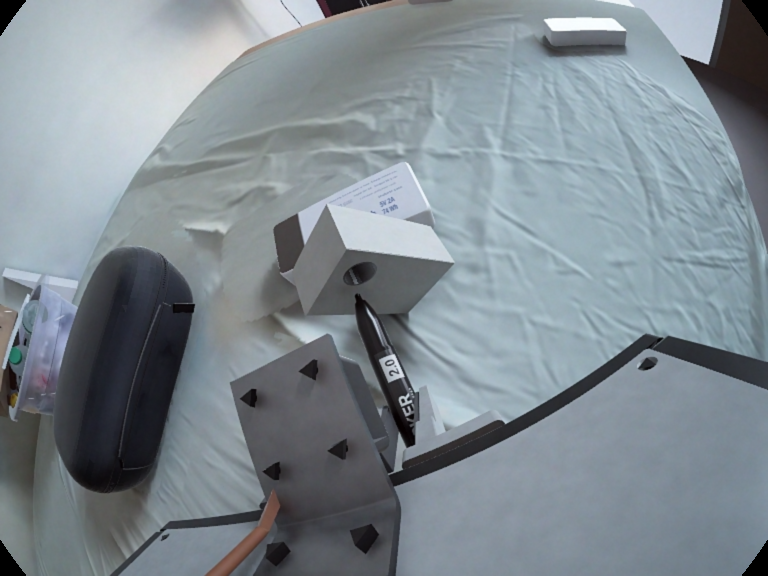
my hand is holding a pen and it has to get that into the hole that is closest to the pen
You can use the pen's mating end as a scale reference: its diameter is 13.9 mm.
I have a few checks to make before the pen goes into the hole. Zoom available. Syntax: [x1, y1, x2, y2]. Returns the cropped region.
[250, 220, 400, 370]
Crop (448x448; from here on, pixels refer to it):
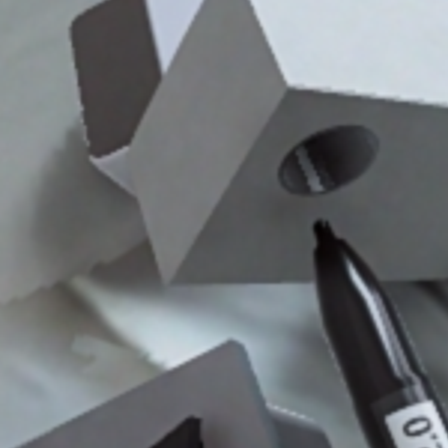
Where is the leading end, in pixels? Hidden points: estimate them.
[317, 218]
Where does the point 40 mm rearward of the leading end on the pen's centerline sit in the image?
[396, 406]
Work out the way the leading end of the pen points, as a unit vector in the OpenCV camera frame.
[-0.38, -0.81, 0.45]
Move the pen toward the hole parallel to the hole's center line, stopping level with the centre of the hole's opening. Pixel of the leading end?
[312, 206]
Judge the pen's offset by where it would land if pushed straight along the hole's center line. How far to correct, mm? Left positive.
-6.3 mm
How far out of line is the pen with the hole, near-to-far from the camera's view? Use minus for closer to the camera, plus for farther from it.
+11.7 mm
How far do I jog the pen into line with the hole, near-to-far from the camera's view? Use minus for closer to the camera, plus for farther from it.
-11.7 mm
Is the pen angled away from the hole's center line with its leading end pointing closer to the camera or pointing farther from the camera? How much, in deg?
Closer, 3 degrees
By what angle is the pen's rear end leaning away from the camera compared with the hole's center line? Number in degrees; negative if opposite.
3
